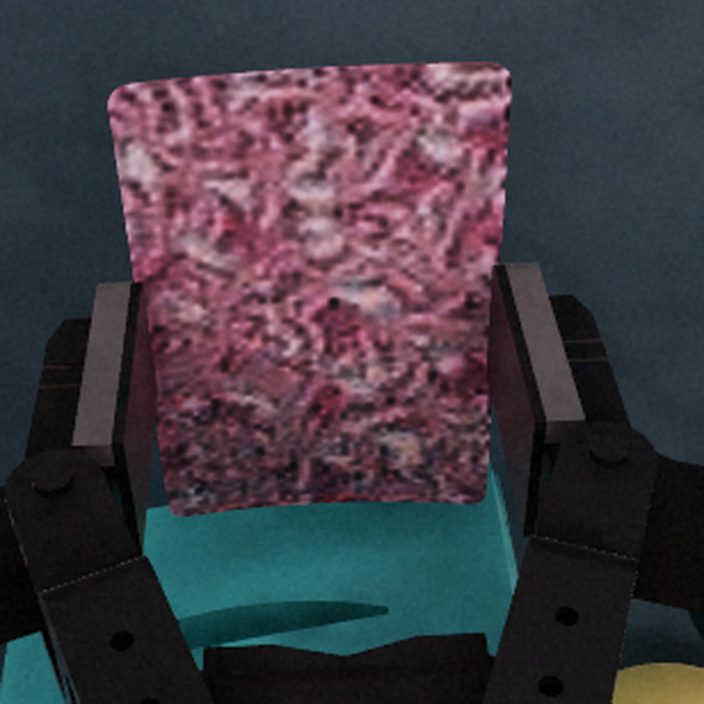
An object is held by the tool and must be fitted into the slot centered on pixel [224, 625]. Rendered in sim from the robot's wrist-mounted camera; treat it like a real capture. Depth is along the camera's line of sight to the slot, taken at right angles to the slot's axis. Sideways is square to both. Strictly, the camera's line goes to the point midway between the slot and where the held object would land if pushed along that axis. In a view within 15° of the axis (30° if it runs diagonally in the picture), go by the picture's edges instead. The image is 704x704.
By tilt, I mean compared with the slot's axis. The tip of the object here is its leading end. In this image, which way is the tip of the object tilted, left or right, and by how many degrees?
Left, 13 degrees
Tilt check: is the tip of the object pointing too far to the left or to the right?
left
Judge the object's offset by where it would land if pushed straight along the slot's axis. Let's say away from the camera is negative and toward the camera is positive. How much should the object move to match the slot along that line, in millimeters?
+2.3 mm
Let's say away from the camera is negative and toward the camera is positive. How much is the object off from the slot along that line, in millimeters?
-2.3 mm
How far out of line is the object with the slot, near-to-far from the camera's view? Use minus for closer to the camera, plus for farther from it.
+2.3 mm
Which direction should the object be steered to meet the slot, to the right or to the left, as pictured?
It should be steered to the left.
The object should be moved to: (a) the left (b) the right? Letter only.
a
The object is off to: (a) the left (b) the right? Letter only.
b
